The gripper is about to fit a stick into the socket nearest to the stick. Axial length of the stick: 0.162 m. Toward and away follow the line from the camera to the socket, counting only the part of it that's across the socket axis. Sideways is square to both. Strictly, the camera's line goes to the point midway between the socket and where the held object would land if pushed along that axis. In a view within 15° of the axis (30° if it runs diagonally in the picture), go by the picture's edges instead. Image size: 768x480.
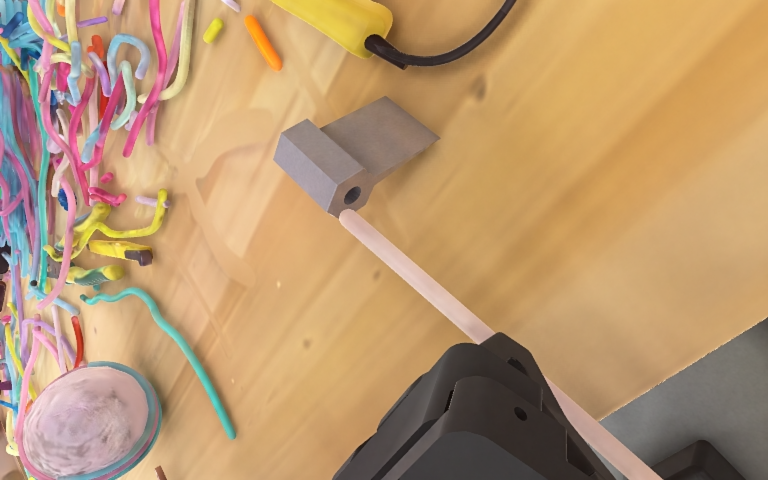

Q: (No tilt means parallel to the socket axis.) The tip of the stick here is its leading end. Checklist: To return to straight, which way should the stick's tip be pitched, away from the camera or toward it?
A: The tip should be pitched 11° away from the camera.
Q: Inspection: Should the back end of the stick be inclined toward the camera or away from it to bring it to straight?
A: The back end should be inclined 11° toward the camera.
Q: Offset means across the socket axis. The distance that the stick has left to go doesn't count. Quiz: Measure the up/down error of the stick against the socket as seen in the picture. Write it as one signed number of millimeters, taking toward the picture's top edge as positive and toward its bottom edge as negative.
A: -8.2 mm
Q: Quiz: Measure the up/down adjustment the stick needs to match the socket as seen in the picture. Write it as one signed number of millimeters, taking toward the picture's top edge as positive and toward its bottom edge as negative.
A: +8.2 mm
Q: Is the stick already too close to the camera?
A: Yes
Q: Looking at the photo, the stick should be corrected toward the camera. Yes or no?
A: No
